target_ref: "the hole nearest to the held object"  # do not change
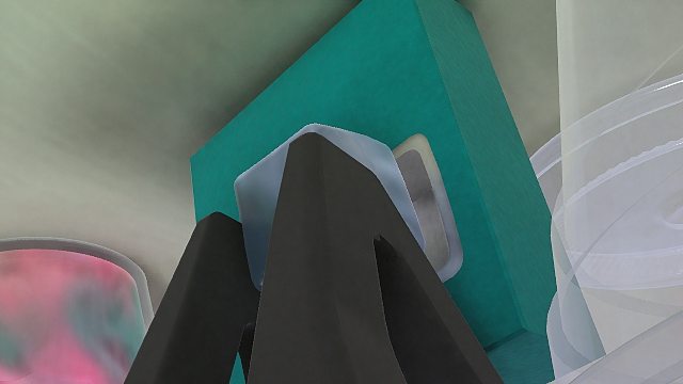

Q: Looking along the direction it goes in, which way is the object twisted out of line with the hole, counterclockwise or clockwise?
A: It's twisted 3.1° clockwise out of line.

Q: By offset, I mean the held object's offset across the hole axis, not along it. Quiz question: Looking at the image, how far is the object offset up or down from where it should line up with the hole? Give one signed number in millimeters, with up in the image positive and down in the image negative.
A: +1 mm

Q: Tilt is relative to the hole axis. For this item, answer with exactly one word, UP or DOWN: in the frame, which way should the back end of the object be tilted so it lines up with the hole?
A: UP

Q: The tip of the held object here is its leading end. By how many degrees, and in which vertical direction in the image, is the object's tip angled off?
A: 5.2° up

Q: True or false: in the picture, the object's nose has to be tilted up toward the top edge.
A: False

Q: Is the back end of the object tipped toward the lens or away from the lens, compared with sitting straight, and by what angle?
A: Toward the lens, 7.5°

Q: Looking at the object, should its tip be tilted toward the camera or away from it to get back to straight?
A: toward
